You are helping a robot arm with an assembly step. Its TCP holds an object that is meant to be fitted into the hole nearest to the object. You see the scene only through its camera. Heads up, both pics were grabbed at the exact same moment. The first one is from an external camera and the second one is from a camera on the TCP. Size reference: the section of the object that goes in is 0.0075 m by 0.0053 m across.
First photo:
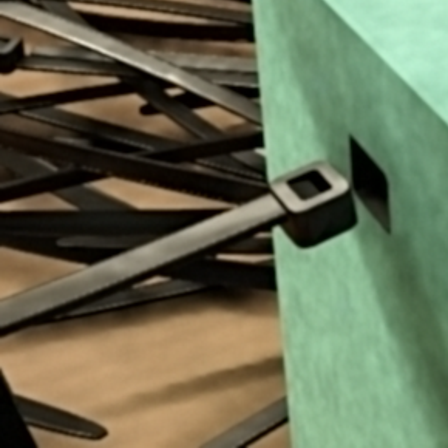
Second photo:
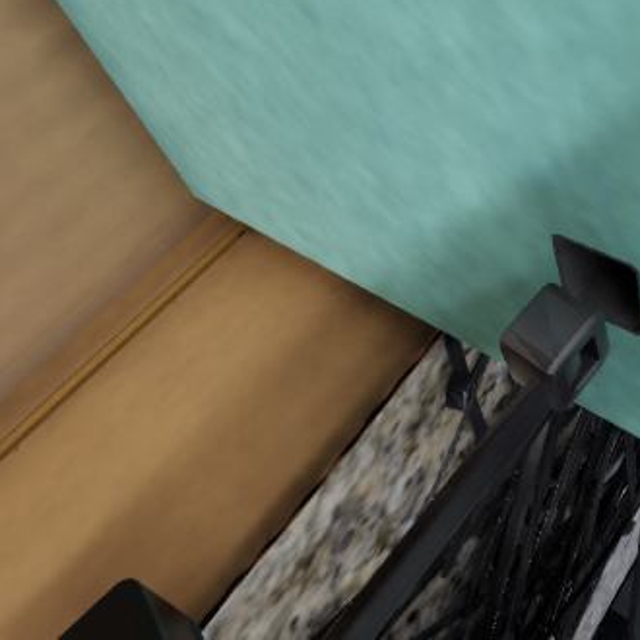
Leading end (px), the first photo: (346, 189)
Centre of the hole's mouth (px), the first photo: (369, 183)
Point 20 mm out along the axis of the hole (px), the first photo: (175, 242)
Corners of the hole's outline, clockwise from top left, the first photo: (349, 135), (386, 176), (389, 233), (353, 190)
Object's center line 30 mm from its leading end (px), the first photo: (41, 306)
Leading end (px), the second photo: (585, 312)
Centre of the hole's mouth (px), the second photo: (599, 286)
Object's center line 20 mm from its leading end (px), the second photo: (419, 527)
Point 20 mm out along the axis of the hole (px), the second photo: (453, 502)
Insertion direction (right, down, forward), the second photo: [0.58, -0.68, 0.46]
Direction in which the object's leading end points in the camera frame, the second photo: [0.63, -0.67, 0.40]
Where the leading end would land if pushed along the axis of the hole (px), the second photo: (601, 288)
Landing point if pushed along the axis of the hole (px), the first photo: (369, 182)
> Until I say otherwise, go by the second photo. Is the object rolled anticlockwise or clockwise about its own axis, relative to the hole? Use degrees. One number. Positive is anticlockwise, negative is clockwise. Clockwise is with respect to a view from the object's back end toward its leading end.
-1
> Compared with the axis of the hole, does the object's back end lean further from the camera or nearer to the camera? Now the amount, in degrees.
Further, 3 degrees
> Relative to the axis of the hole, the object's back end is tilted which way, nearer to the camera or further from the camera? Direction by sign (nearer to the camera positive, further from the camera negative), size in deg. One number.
-3
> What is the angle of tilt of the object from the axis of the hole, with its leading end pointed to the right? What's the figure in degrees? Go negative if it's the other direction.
3
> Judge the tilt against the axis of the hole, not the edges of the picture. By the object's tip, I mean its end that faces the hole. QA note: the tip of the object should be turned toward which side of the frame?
Left
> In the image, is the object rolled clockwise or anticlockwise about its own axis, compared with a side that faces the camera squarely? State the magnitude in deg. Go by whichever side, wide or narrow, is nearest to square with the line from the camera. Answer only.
Anticlockwise, 23 degrees
